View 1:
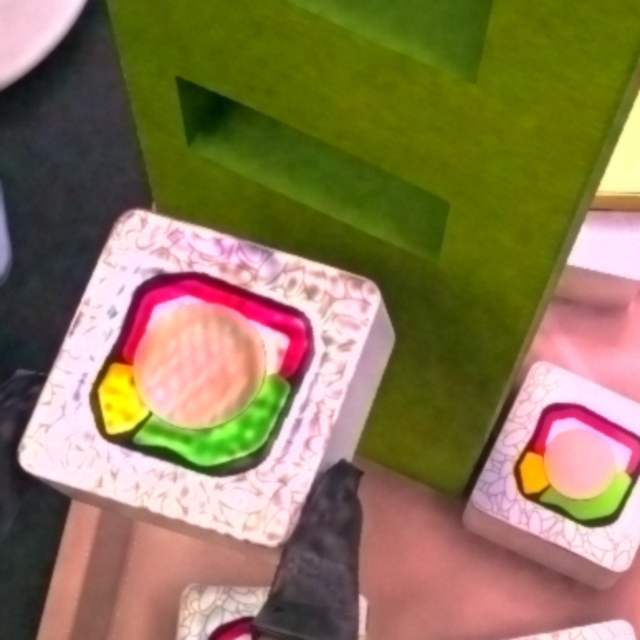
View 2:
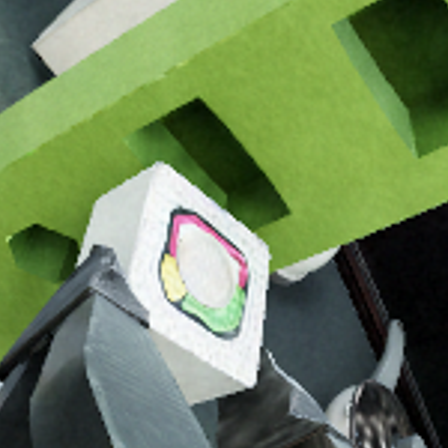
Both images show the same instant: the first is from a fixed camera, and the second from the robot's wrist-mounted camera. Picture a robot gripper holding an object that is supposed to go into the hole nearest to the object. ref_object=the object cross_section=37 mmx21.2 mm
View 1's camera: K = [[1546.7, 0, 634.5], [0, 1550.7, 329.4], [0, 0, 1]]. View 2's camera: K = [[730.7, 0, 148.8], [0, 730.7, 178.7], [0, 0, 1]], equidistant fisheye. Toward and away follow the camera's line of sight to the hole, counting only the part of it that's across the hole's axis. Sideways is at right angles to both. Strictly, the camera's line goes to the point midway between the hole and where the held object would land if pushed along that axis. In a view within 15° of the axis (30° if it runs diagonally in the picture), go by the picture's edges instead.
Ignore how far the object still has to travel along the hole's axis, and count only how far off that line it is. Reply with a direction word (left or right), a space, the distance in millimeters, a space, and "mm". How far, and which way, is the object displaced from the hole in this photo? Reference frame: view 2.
left 3.4 mm
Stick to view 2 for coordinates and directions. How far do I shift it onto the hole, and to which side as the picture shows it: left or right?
3.4 mm to the right
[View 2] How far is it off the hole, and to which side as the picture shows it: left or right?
3.4 mm to the left
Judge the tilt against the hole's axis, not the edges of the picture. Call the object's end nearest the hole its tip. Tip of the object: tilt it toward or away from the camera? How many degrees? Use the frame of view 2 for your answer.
Away, 8°
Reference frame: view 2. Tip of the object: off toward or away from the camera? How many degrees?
Toward, 8°
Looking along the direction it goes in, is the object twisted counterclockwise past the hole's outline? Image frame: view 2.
Yes.
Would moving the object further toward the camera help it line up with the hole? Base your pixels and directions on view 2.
Yes
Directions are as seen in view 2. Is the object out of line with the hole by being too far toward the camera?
No
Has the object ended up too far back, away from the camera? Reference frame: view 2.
Yes
